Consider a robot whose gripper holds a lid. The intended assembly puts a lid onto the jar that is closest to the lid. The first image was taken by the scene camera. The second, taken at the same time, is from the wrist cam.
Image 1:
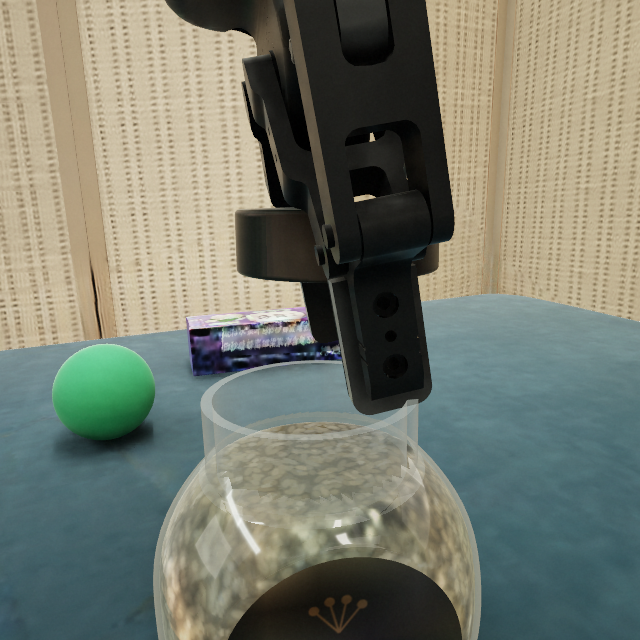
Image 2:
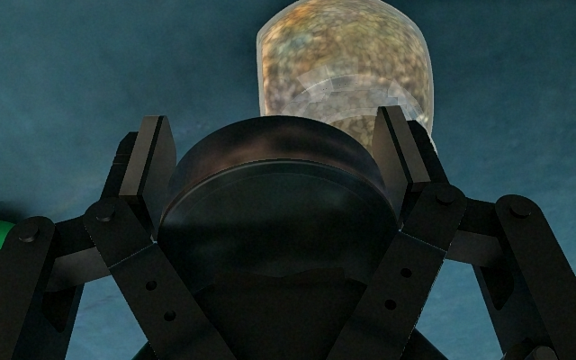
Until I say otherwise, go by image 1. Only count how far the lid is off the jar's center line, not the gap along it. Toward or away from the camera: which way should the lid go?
Toward the camera

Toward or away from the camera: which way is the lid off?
Away from the camera

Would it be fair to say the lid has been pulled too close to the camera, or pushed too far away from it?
pushed

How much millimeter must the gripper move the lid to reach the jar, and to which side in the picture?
9 mm to the left

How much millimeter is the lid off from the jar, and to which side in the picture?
9 mm to the right
